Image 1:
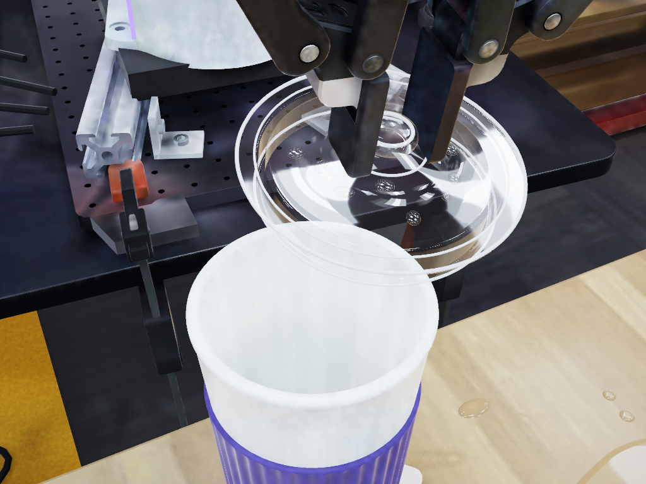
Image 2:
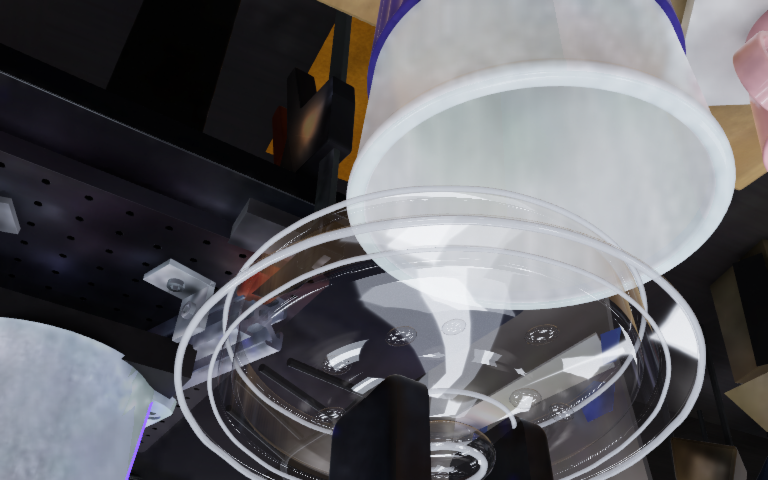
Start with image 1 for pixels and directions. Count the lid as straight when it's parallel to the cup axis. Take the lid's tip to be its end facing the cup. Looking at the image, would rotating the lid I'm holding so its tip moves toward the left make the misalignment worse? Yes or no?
Yes
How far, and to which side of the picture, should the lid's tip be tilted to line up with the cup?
6° to the right
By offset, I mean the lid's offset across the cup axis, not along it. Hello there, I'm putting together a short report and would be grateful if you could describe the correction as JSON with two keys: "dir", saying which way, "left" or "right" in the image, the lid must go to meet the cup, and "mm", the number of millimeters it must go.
{"dir": "left", "mm": 20}
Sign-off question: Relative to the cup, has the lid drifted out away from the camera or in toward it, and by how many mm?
Out away from the camera, 15 mm
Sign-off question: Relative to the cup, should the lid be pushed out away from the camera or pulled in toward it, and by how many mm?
In toward the camera, 15 mm
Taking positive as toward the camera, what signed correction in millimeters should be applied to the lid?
+15 mm
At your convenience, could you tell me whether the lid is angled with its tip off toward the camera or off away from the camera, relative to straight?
Away
